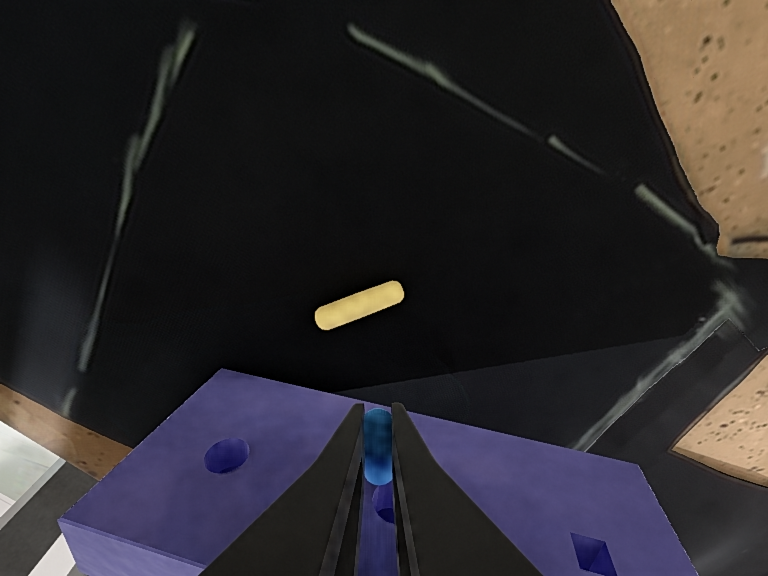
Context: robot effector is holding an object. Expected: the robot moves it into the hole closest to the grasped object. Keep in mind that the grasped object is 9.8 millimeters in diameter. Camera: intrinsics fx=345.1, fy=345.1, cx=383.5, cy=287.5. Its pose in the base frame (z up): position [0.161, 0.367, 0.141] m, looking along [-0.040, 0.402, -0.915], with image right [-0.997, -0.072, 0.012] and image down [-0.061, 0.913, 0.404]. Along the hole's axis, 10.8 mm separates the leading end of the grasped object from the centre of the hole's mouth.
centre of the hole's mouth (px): (395, 500)
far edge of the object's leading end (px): (382, 461)
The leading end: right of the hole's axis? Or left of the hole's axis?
left
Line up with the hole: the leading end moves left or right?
right
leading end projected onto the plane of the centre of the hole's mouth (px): (376, 496)
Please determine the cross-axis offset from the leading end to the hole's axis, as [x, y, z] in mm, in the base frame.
[-6.2, 0.2, 1.0]
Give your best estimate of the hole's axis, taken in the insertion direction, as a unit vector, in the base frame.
[0.03, 1.00, 0.00]
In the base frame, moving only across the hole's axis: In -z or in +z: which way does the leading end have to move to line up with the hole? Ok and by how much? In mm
1.0 mm +z
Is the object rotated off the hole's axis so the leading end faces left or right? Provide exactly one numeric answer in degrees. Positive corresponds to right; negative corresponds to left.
7.1
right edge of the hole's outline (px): (418, 505)
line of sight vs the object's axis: 36.9°
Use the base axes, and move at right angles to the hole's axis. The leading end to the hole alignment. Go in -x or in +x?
-x
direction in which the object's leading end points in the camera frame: [0.03, 0.91, 0.42]
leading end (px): (379, 474)
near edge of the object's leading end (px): (377, 488)
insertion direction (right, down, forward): [-0.10, 0.91, 0.40]
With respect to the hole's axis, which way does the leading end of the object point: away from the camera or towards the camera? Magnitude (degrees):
2.1° away
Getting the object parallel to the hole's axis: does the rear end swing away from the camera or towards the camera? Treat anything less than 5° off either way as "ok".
ok
